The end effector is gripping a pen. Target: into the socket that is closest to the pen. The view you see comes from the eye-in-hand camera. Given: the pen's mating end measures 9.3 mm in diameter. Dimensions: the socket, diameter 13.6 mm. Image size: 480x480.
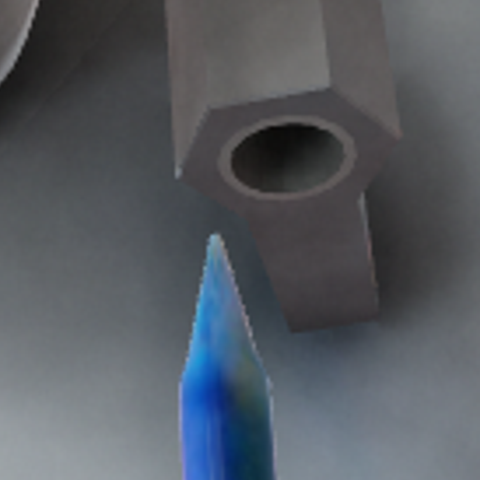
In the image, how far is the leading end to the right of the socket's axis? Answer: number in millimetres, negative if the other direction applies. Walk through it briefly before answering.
Leading end at (215, 236), socket at (287, 160)
Gap along the axis ≈ 14.5 mm
Pushed straight in, it lands at (207, 130)
Its miss has a component of 76.7 px to the left
Scale that way ≈ 8.55 px/mm
Offset = 76.7 / 8.55 = 9.0 mm
=> -9.0

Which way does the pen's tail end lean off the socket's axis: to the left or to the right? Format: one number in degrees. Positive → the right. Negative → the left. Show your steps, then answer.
Leading end at (215, 236)
20 mm back along its center line: (226, 401)
If it were straight, that would be at (227, 400)
The difference has a component of 0.8 px to the left
At about 9.7 px/mm, that's 0.8 / 9.7 = 0.1 mm
Its tail end leans asin(0.1 / 20) = 0° that way
=> 0

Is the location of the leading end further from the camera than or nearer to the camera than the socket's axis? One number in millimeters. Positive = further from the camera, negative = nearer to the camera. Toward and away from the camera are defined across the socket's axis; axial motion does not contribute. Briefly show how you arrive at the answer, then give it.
Leading end at (215, 236), socket at (287, 160)
Gap along the axis ≈ 14.5 mm
Pushed straight in, it lands at (207, 130)
Its miss has a component of 36.7 px nearer to the camera
Scale that way ≈ 5.27 px/mm
Offset = 36.7 / 5.27 = 7.0 mm
=> -7.0

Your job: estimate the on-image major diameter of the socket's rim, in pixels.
116 px

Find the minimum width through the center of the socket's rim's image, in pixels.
69 px

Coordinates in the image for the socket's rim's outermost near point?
(285, 123)

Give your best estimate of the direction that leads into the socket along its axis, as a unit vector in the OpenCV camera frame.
[-0.08, -0.90, 0.42]

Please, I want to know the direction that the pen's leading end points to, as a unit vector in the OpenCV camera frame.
[-0.08, -0.91, 0.41]
